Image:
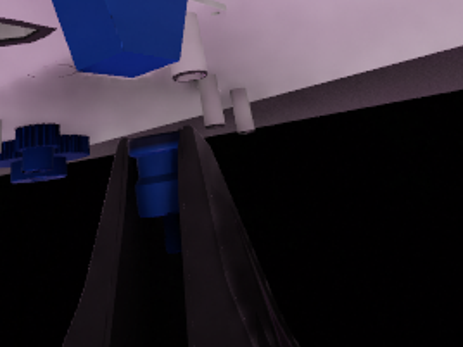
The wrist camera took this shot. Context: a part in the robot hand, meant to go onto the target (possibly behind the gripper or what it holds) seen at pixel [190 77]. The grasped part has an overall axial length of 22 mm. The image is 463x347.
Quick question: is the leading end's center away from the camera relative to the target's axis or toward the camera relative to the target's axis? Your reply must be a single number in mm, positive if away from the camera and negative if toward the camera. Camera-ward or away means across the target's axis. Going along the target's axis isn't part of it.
-0.7
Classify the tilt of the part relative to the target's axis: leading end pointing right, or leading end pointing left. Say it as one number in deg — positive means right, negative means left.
-1
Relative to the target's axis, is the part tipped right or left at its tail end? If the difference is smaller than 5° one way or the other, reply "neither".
neither
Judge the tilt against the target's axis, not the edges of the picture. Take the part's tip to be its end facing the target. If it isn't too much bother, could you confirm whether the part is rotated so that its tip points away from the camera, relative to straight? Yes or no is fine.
No
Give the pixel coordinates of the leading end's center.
(157, 135)
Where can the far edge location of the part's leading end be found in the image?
(159, 137)
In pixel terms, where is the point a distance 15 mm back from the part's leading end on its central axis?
(169, 213)
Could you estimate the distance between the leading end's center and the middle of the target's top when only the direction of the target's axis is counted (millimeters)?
11.5
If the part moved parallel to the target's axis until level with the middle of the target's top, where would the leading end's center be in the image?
(151, 82)
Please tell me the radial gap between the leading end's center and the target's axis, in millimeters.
9.1
